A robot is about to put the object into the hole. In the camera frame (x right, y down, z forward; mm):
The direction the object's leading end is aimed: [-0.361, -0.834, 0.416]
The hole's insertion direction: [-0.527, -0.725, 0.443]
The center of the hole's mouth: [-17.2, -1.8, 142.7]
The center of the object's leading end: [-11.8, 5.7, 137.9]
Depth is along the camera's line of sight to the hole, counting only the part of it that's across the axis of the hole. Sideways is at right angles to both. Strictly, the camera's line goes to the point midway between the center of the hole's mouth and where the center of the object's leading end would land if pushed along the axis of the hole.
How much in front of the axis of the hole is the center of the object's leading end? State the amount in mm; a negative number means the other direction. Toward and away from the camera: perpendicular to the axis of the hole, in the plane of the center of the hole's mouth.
0.2
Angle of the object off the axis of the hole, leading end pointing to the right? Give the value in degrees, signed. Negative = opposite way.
11
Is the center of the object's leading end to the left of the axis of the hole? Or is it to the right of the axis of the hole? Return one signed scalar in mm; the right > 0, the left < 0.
0.0
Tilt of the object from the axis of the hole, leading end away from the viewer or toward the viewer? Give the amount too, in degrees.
Toward, 2°
